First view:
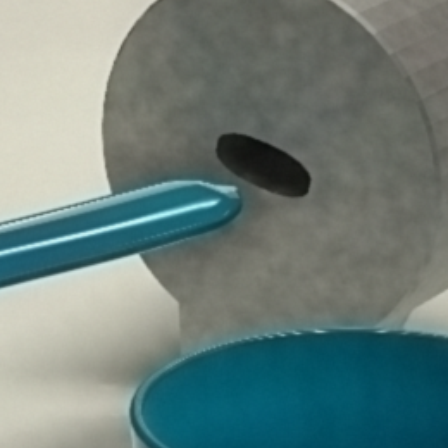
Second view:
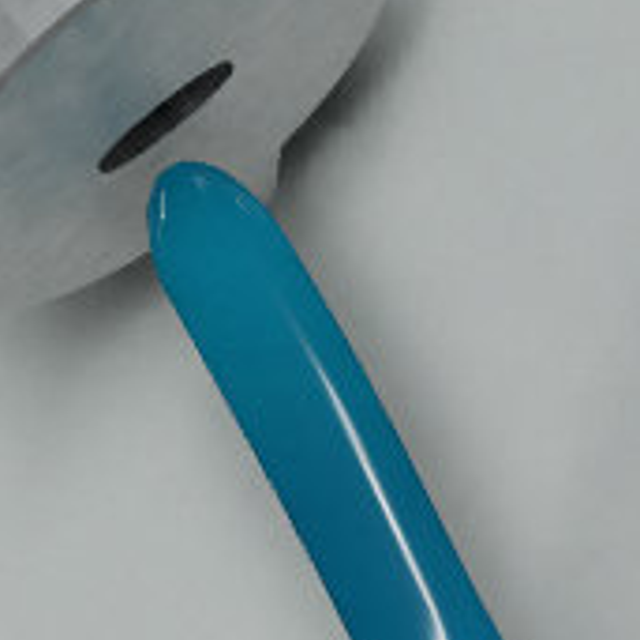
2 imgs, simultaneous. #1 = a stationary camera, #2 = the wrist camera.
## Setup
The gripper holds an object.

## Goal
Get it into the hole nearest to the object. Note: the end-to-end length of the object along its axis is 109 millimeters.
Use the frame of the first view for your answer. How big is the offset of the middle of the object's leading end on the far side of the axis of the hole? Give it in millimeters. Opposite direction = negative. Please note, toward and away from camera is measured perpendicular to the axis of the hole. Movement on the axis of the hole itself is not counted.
5
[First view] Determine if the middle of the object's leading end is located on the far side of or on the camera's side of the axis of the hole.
far side
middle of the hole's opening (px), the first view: (262, 165)
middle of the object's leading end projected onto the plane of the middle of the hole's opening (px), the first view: (242, 188)
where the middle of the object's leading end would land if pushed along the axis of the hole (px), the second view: (157, 148)
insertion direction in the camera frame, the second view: [-0.64, -0.77, -0.01]
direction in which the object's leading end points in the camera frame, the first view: [0.76, -0.20, 0.61]
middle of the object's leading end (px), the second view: (174, 168)
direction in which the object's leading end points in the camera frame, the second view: [-0.47, -0.88, 0.01]
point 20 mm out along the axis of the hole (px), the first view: (177, 206)
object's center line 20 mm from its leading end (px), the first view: (122, 222)
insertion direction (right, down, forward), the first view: [0.62, -0.29, 0.73]
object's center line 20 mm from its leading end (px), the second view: (280, 368)
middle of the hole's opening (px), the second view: (166, 117)
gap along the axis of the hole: 2 mm
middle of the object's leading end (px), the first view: (233, 193)
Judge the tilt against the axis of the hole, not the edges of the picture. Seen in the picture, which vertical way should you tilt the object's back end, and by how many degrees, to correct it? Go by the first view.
Down, 8°
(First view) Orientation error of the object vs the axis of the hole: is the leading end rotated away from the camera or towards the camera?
towards
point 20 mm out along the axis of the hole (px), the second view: (315, 296)
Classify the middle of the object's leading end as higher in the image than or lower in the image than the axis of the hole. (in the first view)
lower
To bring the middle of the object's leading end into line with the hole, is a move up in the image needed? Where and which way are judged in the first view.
yes
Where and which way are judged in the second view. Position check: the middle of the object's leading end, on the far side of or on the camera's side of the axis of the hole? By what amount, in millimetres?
4 mm to the far side
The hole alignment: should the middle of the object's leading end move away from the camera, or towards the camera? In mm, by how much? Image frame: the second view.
4 mm towards
